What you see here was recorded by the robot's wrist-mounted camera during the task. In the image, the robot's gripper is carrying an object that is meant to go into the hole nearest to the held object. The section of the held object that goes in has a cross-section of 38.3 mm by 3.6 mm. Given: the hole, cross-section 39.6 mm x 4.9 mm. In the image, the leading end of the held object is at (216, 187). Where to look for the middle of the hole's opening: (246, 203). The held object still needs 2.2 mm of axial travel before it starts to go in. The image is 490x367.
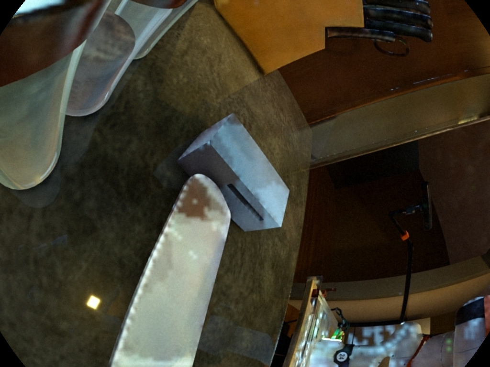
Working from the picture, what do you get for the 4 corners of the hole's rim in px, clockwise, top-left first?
(226, 185), (231, 183), (264, 220), (259, 220)
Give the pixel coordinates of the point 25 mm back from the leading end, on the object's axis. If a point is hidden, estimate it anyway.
(207, 209)
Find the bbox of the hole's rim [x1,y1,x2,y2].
[226, 183, 264, 220]
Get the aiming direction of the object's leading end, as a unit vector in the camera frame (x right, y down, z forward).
[0.07, -0.46, 0.89]
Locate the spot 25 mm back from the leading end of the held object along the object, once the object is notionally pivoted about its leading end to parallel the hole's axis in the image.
(199, 217)
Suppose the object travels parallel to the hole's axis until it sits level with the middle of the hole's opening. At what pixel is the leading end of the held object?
(217, 185)
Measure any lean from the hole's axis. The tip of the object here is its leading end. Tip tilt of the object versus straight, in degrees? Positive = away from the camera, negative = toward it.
+22°
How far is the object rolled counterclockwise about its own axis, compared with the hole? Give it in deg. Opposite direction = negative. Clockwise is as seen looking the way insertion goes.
-2
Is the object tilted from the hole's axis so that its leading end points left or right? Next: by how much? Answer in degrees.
6° left
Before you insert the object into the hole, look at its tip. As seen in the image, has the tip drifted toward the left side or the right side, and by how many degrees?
The left side, 6 degrees
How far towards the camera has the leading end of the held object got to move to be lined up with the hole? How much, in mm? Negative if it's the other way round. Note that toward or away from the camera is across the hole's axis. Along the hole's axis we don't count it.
-4
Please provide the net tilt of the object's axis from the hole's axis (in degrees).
23
